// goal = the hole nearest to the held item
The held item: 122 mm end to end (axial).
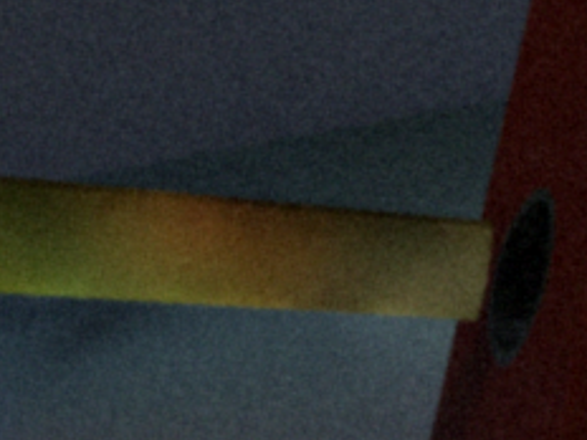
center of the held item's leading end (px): (487, 270)
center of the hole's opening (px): (520, 275)
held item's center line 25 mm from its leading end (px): (69, 235)
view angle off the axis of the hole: 65 deg
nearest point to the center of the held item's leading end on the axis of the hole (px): (490, 270)
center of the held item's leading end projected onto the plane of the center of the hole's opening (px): (516, 275)
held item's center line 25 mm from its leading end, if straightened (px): (82, 199)

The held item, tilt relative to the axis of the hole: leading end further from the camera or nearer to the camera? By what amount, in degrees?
nearer, 3 deg

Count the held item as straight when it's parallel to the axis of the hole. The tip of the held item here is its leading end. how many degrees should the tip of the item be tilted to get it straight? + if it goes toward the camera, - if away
-3°

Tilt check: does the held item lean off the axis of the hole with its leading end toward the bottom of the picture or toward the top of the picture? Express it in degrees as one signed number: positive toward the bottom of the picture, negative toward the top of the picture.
-5

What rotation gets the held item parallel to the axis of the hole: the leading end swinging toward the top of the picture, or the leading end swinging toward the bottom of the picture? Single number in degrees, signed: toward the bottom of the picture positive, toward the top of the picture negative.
5
